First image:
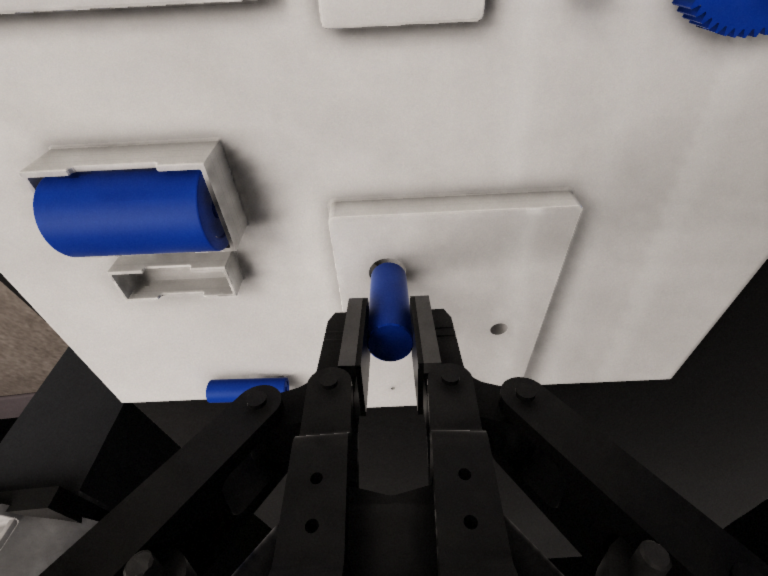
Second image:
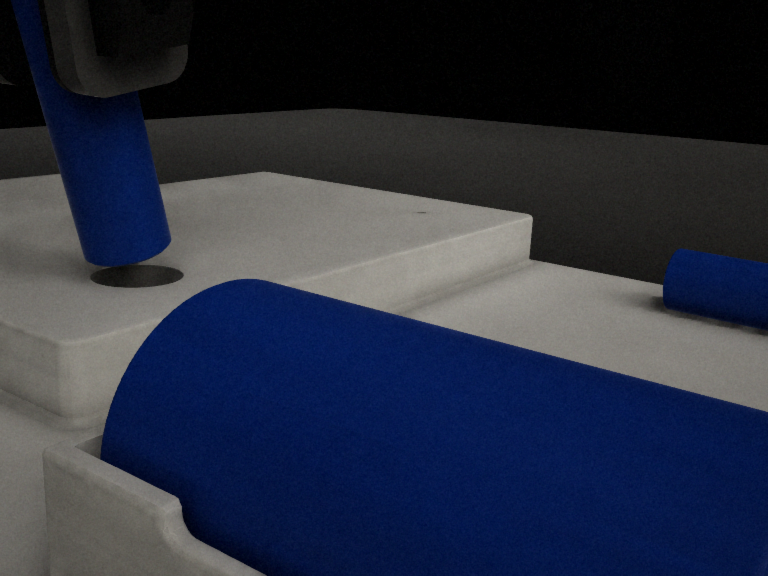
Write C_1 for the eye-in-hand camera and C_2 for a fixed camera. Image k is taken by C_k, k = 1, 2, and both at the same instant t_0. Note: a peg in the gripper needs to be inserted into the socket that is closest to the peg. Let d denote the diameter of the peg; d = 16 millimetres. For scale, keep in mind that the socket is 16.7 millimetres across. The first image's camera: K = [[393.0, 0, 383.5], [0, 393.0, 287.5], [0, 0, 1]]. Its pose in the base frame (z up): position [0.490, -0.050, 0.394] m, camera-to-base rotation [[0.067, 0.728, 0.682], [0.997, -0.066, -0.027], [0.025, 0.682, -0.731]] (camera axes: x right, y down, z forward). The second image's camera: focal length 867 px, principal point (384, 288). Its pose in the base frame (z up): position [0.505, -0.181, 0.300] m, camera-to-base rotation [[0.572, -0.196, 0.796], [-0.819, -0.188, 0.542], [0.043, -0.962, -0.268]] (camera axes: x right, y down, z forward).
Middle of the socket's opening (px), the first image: (387, 272)
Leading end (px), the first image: (388, 278)
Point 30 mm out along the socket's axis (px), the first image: (389, 321)
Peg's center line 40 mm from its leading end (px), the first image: (389, 328)
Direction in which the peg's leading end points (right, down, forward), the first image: [0.00, -0.48, 0.88]
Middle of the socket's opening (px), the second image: (137, 275)
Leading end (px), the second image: (128, 248)
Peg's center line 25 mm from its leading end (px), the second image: (95, 118)
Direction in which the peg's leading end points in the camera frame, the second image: [0.10, 0.88, 0.46]
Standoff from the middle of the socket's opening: 5 mm
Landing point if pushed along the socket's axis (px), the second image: (129, 276)
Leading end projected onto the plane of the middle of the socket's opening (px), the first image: (388, 270)
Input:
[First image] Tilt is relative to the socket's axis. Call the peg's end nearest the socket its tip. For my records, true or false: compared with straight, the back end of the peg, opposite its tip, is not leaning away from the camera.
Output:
True
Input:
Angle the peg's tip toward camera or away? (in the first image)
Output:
toward
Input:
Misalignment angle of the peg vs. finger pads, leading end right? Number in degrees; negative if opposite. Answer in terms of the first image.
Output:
-0.4
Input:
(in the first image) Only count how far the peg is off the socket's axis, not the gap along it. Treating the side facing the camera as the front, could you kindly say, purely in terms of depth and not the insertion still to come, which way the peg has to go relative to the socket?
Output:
Toward the back
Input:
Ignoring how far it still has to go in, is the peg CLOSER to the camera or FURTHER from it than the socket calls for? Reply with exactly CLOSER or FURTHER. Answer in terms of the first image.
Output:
CLOSER
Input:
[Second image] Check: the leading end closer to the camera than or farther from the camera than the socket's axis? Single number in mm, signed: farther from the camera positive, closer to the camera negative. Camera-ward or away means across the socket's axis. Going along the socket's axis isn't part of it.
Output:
-1
